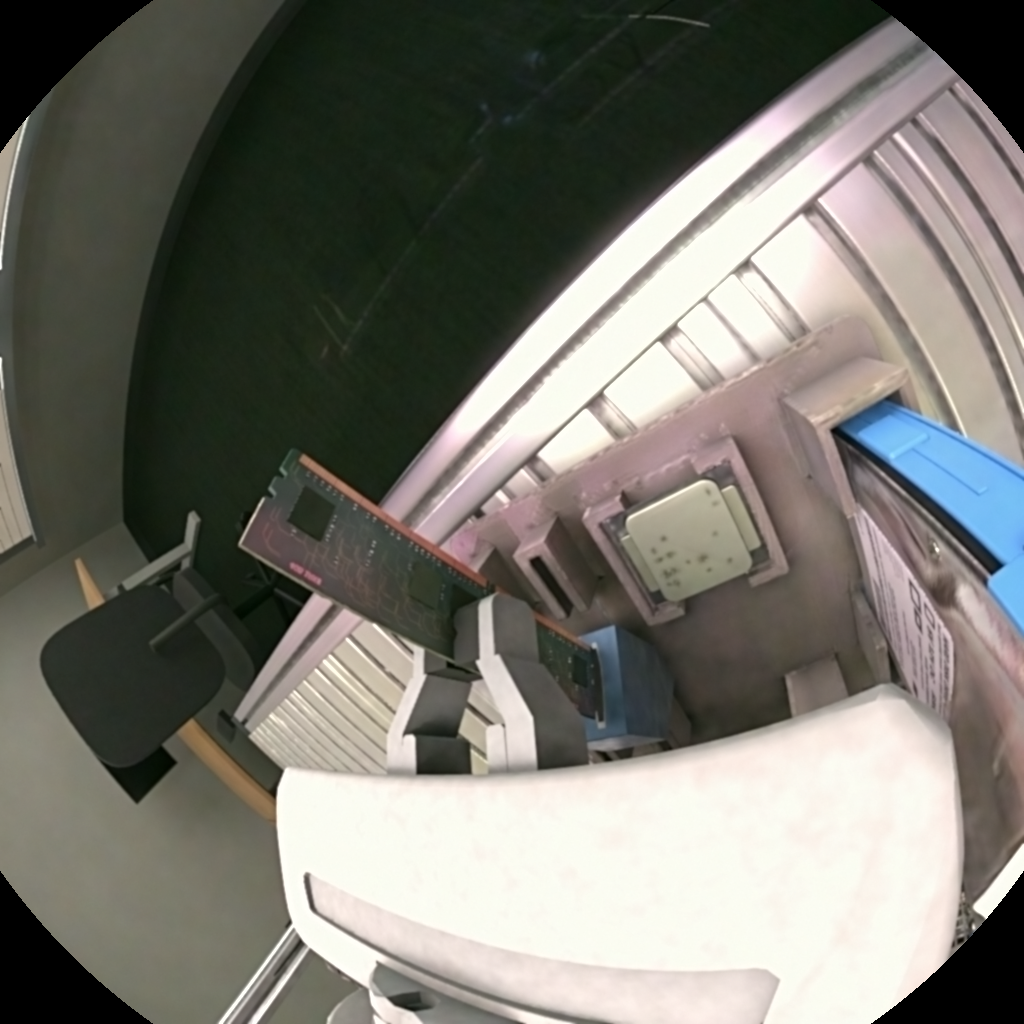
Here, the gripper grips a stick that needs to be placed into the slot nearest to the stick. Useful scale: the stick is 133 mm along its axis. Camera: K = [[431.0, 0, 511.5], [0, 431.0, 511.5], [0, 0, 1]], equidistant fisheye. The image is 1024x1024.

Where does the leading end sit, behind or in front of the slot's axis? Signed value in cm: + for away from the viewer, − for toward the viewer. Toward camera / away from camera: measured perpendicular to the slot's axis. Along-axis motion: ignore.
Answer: 0.01
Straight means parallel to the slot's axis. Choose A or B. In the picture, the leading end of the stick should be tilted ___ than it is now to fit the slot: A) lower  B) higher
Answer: B
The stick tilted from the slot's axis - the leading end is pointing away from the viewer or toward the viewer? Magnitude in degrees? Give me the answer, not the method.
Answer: Toward, 3°
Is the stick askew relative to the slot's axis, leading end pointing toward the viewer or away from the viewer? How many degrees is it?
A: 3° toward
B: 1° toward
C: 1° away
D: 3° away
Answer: A
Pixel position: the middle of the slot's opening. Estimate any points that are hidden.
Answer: [597, 684]
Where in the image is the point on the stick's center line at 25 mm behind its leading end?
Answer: [556, 664]
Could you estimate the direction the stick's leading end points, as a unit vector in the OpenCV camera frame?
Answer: [0.65, 0.54, 0.54]
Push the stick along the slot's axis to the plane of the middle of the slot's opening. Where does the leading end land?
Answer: [597, 684]
